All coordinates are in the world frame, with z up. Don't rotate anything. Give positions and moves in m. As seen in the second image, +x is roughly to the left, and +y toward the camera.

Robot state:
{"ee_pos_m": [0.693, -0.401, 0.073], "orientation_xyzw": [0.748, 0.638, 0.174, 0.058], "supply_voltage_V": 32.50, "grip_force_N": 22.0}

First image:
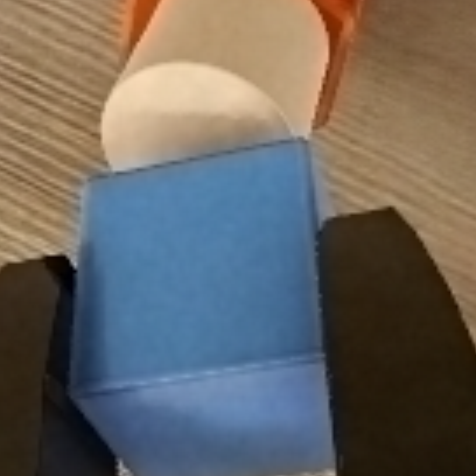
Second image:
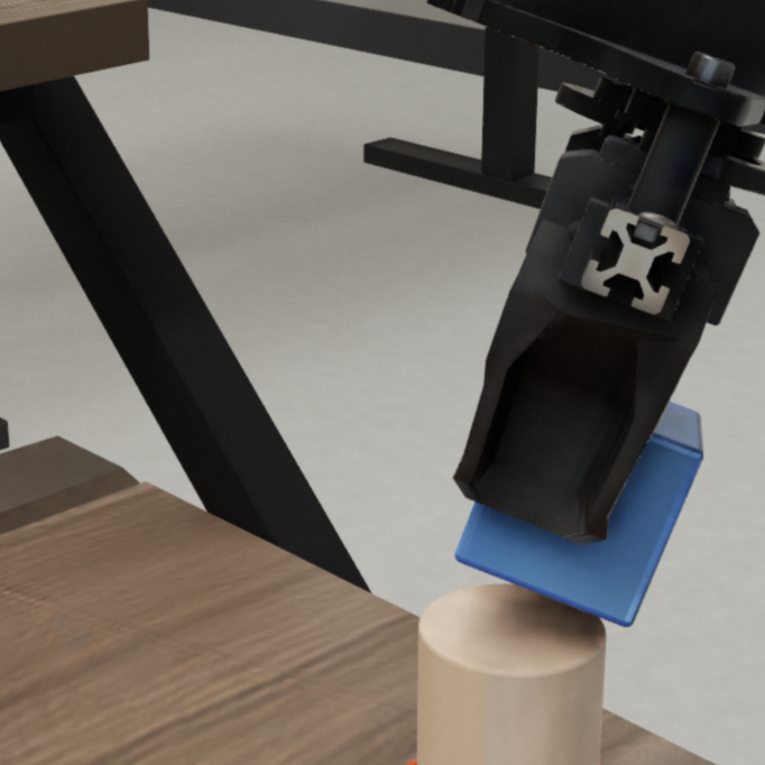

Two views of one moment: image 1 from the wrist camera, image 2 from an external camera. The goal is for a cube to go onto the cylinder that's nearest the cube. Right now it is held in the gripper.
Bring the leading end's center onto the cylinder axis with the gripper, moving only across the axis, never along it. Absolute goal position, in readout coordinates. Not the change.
[0.698, -0.397, 0.073]
